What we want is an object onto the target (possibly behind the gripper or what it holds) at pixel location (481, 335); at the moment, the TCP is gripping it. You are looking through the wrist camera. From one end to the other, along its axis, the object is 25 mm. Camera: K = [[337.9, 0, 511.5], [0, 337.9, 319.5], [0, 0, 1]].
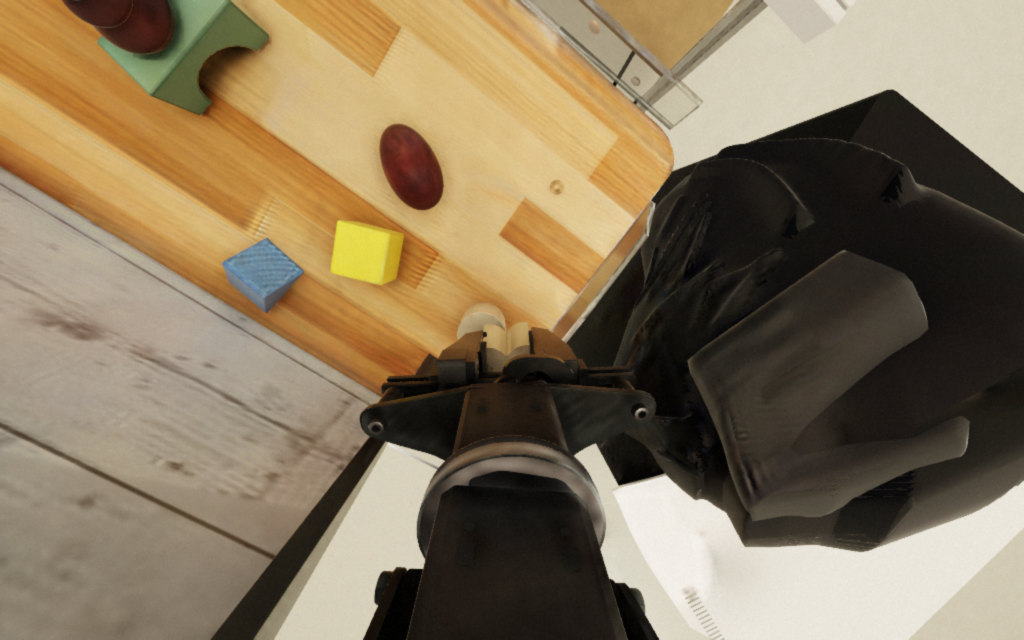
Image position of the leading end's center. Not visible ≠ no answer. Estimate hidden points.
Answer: [507, 342]

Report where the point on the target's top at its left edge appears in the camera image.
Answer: [456, 334]

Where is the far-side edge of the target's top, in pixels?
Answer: [480, 359]

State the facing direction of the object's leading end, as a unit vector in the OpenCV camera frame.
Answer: [-0.03, -0.42, 0.91]

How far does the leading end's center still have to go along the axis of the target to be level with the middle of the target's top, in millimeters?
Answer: 14 mm

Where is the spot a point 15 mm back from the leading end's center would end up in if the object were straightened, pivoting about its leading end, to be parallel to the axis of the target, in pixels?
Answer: [507, 351]

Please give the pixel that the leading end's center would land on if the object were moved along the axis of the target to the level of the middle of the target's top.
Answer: [506, 335]

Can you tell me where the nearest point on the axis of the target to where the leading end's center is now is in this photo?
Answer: [480, 343]

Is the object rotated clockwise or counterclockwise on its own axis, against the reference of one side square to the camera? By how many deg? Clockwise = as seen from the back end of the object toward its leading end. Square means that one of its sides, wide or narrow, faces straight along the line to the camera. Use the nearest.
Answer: Counterclockwise, 2°

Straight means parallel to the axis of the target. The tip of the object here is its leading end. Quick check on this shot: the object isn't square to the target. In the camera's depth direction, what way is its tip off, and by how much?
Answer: Toward the camera, 11°

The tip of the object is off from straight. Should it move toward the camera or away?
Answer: away

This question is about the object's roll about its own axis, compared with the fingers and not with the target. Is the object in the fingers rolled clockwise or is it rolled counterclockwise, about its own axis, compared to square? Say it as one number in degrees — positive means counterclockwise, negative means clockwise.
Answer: 2
